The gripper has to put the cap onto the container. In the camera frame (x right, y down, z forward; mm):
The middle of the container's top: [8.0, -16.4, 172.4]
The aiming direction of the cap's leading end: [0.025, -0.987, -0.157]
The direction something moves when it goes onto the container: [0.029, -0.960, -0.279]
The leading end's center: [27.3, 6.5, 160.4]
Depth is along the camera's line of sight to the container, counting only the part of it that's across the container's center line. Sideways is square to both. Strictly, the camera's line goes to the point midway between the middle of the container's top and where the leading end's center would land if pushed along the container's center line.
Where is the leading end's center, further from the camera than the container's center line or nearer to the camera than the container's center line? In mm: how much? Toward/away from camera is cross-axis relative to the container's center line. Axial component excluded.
Nearer, 15.5 mm
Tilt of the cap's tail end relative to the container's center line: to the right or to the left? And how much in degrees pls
Right, 1°
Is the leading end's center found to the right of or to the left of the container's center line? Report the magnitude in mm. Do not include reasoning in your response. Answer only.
Right, 21.7 mm
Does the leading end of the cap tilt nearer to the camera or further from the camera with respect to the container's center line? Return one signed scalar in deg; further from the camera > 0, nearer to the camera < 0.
7
